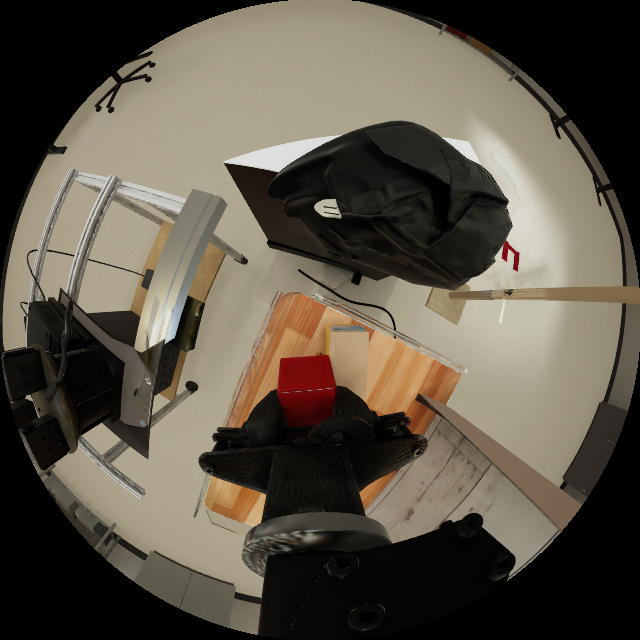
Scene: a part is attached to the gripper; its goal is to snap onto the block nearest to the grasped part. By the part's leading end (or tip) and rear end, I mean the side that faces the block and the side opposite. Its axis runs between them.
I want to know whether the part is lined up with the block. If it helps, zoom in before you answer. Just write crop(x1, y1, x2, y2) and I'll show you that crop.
crop(230, 250, 440, 460)
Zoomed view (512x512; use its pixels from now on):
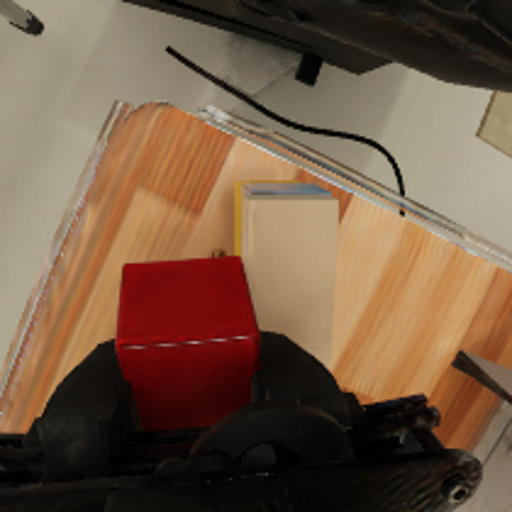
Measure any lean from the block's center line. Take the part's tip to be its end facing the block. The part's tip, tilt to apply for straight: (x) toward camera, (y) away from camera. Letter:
y
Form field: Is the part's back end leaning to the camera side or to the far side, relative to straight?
The back end leans 22° to the far side.
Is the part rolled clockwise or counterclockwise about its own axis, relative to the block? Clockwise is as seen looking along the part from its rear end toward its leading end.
counterclockwise
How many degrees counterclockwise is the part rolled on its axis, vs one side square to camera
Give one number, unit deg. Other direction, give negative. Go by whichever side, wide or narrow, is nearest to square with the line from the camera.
2
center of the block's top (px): [292, 292]
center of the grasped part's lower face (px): [191, 343]
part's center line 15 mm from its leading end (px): [194, 383]
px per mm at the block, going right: 3.1
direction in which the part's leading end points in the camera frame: [-0.08, -0.45, 0.89]
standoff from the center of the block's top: 21 mm
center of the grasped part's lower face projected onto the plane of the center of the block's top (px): [190, 318]
